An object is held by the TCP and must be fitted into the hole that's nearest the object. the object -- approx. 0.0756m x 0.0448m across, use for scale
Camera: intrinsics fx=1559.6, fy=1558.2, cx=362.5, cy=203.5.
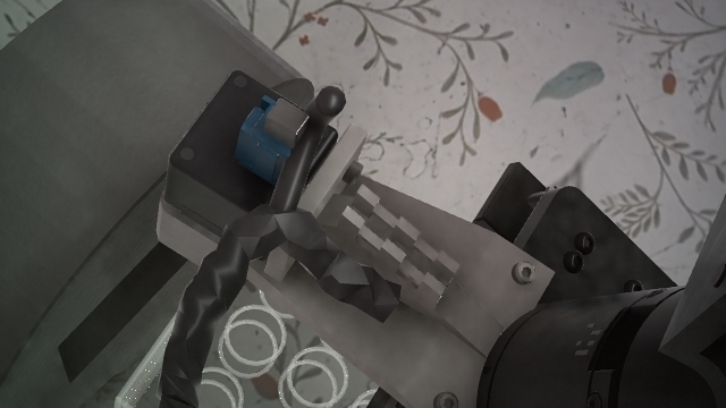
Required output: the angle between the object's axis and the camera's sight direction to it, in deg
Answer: 86 degrees

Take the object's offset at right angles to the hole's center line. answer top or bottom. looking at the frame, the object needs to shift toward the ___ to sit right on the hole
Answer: top

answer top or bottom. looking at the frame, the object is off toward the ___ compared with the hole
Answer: bottom

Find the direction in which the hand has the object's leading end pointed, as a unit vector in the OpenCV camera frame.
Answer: [-0.83, -0.56, 0.01]

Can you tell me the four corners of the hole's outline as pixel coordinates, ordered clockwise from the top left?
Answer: (248, 149), (242, 202), (69, 384), (57, 347)

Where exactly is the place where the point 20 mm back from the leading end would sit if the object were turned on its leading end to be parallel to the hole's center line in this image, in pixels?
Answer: (236, 351)

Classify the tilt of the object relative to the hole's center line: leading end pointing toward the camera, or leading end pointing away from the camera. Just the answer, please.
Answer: toward

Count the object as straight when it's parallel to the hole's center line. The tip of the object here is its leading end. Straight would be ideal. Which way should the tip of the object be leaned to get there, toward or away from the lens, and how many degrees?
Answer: Away from the lens, 6°

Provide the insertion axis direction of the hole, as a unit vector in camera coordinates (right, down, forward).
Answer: [-0.76, -0.64, 0.13]

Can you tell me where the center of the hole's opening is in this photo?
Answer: (157, 269)

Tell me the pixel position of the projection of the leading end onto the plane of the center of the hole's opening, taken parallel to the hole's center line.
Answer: (157, 283)

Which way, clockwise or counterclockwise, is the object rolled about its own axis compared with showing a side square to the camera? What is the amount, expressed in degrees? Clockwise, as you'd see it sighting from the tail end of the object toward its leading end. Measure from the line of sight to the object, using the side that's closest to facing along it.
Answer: clockwise, 13 degrees

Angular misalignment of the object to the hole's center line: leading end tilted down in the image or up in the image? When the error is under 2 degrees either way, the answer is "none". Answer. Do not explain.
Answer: down

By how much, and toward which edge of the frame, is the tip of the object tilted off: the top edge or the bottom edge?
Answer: 7° toward the bottom edge

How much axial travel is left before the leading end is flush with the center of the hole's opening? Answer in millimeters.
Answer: 12 mm

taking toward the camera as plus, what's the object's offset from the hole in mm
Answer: -13 mm

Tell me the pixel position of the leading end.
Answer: (186, 307)

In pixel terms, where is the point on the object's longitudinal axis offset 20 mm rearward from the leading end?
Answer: (241, 345)
